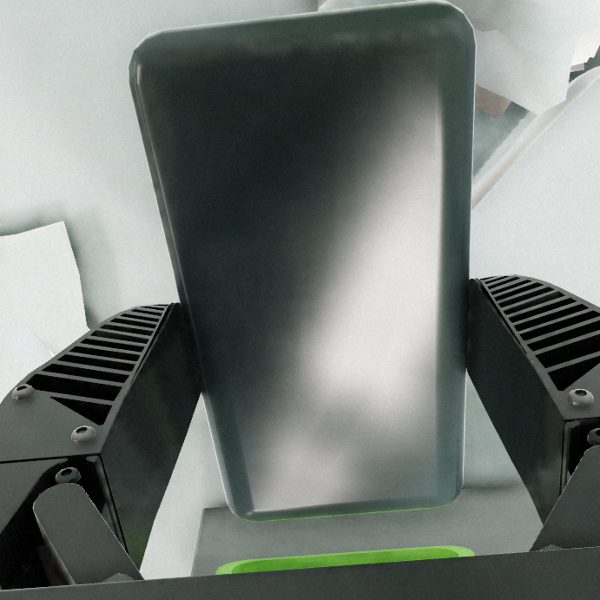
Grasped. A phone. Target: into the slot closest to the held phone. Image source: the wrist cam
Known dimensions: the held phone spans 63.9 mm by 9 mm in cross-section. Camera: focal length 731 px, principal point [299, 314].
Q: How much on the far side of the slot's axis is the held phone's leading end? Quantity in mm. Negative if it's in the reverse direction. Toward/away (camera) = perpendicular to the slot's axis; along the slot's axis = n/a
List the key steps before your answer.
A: Leading end at [345, 509], slot at [344, 566]
Gap along the axis ≈ 18.0 mm
Pushed straight in, it lands at [349, 560]
Its miss has a component of 6.3 px to the far side
Scale that way ≈ 2.47 px/mm
Offset = 6.3 / 2.47 = 2.6 mm
=> 2.6
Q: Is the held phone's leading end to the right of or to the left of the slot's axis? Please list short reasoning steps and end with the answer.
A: Leading end at [345, 509], slot at [344, 566]
Gap along the axis ≈ 18.0 mm
Pushed straight in, it lands at [349, 560]
Its miss has a component of 5.4 px right
Scale that way ≈ 3.51 px/mm
Offset = 5.4 / 3.51 = 1.5 mm
=> right
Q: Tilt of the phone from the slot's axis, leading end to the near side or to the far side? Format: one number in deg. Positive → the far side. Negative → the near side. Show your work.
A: If it were straight, the phone would be seen about 52° from end-on
It's seen about 41° from end-on
Its back end leans 52 - 41 = 11° to the near side, so its leading end points to the far side
=> 11
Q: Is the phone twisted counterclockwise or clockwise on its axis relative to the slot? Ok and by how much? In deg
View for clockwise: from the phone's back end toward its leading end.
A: 1° clockwise
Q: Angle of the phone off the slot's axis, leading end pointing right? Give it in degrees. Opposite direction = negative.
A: 1
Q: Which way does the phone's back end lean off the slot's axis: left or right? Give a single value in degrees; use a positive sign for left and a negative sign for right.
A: 1
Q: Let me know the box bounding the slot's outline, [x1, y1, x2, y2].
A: [230, 548, 458, 585]
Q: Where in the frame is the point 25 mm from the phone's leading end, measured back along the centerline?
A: [339, 443]
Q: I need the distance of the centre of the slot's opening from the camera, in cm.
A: 22.0 cm
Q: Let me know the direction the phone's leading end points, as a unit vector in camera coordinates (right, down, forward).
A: [0.10, 0.82, 0.56]
